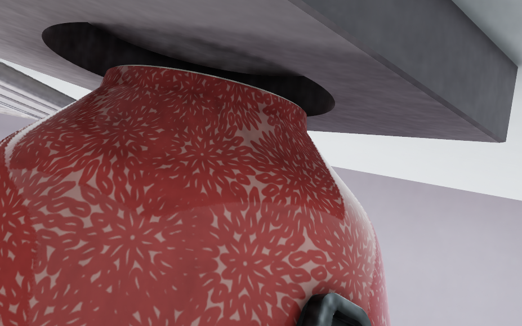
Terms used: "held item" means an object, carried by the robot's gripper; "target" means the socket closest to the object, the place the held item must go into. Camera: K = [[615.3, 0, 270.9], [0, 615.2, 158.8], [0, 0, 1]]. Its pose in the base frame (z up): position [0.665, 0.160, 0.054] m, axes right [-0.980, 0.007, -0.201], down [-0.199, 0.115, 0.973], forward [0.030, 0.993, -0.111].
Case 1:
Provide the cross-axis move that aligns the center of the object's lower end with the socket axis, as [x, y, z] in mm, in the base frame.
[4.1, -5.4, 0.0]
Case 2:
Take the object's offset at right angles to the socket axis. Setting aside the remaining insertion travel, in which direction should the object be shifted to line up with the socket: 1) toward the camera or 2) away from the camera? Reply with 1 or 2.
1
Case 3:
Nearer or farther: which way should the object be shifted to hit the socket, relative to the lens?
Nearer
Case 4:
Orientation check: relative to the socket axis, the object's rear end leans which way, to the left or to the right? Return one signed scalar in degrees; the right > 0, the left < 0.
1
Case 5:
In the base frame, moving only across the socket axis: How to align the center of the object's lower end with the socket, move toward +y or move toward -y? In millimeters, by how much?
-y, 5 mm
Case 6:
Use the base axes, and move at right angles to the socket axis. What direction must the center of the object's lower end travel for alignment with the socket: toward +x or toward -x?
+x
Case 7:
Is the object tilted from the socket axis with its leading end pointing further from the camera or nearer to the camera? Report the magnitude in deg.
nearer, 1°
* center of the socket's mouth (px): (192, 78)
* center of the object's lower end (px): (208, 95)
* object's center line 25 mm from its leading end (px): (188, 189)
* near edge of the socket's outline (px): (197, 38)
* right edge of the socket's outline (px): (330, 110)
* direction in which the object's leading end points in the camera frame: [0.19, -0.98, 0.10]
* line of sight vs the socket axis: 78°
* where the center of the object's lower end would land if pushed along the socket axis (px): (210, 86)
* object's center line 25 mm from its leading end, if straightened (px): (187, 188)
